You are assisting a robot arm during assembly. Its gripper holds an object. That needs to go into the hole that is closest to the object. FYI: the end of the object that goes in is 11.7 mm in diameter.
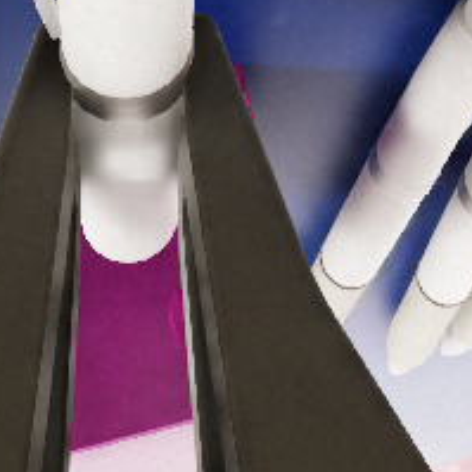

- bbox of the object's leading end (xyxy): [82, 166, 178, 263]
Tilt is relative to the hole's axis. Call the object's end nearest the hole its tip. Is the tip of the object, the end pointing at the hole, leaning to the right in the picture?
No
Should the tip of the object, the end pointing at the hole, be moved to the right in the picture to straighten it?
Yes
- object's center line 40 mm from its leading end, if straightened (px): (75, 21)
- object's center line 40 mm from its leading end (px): (124, 48)
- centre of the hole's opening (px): (217, 309)
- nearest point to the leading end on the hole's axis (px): (201, 221)
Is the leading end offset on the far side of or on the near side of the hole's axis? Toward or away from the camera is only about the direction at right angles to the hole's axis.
far side
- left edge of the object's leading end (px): (81, 225)
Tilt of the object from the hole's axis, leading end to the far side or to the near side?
far side
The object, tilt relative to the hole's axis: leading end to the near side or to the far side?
far side
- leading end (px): (130, 213)
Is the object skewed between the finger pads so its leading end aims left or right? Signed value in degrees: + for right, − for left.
0
